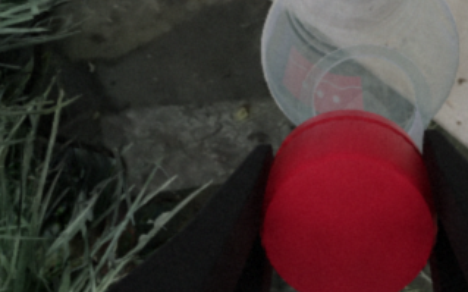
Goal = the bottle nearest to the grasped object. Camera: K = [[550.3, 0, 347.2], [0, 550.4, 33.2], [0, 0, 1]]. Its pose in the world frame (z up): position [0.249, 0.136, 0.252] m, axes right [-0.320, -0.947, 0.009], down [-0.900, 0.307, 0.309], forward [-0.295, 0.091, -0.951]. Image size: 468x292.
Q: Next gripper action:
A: Swing the grasped object's tail end 2° away from the camera, pivoting on its leading end. Move the grasped object 5 mm right and 4 mm towards the camera. Then slide it straight on.

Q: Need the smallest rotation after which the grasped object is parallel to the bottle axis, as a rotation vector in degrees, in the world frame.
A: [0, -2, 0]

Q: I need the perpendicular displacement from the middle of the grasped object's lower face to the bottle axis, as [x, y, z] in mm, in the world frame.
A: [2.2, -5.3, 0.0]

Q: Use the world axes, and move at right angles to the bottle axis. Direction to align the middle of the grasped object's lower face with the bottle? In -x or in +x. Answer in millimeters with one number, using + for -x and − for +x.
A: -2

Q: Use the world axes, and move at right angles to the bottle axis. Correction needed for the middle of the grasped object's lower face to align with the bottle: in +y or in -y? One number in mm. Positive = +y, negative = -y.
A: -5
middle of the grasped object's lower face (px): x=348, y=181
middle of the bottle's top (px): x=367, y=139
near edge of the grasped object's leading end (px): x=344, y=108
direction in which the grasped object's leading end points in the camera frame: [0.01, -0.28, 0.96]
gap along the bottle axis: 10 mm
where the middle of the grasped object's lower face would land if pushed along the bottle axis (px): x=348, y=155
